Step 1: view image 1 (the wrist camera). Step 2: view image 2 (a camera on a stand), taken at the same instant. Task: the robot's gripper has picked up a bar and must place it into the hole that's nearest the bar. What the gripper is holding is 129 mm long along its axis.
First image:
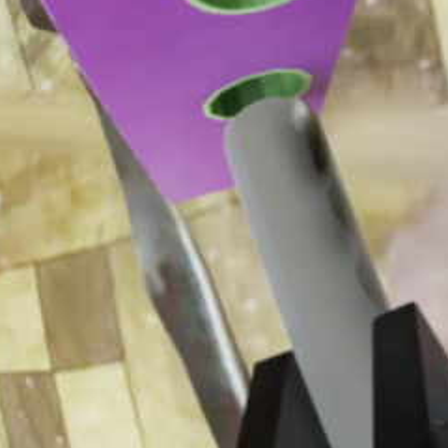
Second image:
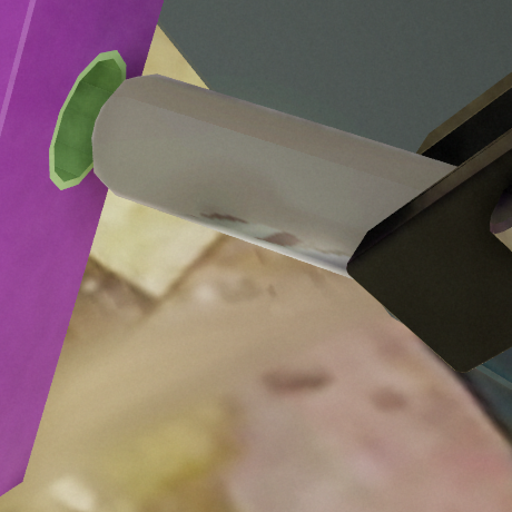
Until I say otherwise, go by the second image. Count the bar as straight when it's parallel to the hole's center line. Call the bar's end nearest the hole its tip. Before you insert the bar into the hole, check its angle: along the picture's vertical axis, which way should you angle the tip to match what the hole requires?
Up
